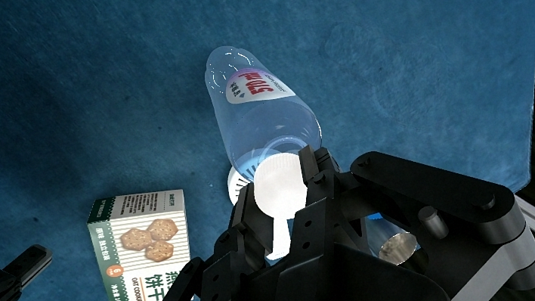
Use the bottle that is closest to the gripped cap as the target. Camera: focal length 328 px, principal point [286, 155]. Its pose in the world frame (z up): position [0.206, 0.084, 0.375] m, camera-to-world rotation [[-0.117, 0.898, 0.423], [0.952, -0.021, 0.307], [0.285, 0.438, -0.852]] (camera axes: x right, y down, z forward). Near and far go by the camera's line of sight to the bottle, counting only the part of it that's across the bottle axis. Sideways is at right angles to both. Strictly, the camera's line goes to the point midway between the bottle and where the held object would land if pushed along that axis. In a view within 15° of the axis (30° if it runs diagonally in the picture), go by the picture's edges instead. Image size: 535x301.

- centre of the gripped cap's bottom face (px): [284, 179]
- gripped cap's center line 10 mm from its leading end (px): [285, 189]
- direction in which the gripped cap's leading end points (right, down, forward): [-0.06, -0.47, 0.88]
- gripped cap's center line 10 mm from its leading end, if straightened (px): [289, 189]
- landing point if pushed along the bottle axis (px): [277, 168]

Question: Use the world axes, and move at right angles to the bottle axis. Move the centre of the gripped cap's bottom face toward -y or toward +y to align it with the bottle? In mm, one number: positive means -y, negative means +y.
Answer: -4.5

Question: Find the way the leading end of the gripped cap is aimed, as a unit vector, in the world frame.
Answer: [-0.04, 0.22, -0.97]

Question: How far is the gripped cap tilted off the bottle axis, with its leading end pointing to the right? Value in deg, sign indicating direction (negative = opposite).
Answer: 12

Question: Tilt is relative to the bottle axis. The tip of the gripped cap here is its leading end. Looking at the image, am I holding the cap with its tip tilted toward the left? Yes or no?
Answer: No

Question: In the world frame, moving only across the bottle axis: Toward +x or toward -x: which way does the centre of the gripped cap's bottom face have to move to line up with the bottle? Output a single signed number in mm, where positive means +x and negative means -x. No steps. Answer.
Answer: -3.1

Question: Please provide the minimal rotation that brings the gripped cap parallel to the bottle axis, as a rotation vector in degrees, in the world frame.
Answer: [-13, -2, 0]

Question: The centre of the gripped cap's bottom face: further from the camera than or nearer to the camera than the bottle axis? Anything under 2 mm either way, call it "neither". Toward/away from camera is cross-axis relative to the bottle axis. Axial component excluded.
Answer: neither

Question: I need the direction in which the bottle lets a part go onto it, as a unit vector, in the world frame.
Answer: [0.00, 0.00, -1.00]

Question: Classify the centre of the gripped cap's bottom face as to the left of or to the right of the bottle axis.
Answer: left

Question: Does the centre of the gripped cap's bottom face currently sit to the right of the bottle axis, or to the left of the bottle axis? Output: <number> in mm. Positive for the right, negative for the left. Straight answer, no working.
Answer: -5.4
